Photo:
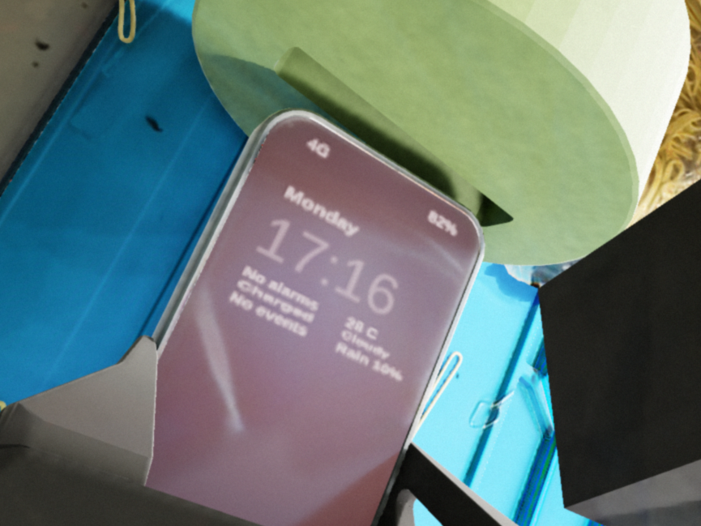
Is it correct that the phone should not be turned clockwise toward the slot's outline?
No

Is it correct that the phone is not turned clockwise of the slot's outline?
Yes

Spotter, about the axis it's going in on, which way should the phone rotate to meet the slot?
Clockwise

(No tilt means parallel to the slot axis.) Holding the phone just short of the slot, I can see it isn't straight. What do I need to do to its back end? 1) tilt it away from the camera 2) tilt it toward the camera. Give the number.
2

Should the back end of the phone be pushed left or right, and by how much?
Left, 3°

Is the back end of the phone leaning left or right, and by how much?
Right, 3°

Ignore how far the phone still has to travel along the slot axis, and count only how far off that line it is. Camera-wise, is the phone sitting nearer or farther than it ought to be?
farther
